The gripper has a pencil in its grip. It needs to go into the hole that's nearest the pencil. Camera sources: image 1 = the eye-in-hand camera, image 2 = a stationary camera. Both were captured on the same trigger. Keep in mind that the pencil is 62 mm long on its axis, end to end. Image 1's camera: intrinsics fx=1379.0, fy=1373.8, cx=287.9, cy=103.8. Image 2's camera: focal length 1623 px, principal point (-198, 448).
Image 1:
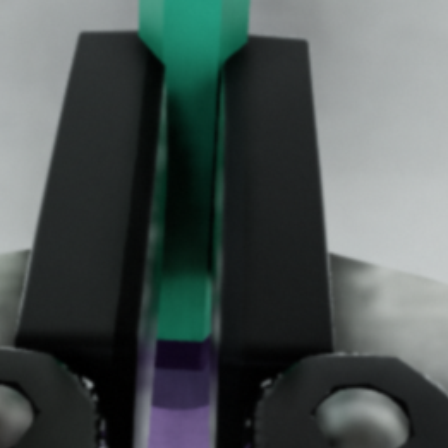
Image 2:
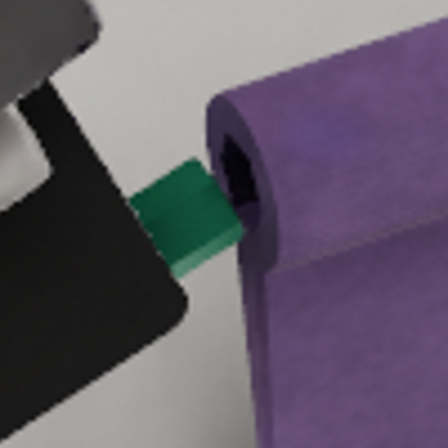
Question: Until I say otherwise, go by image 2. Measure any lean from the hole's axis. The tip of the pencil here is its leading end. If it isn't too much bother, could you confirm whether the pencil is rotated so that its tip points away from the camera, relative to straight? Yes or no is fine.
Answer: No

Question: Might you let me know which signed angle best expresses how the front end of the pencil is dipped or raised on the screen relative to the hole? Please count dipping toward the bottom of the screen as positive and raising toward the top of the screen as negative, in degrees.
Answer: -15.1°

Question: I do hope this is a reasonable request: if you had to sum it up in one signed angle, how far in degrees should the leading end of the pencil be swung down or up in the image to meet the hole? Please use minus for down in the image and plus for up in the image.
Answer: -15.1°

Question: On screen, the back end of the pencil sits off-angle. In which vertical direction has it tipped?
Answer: Down
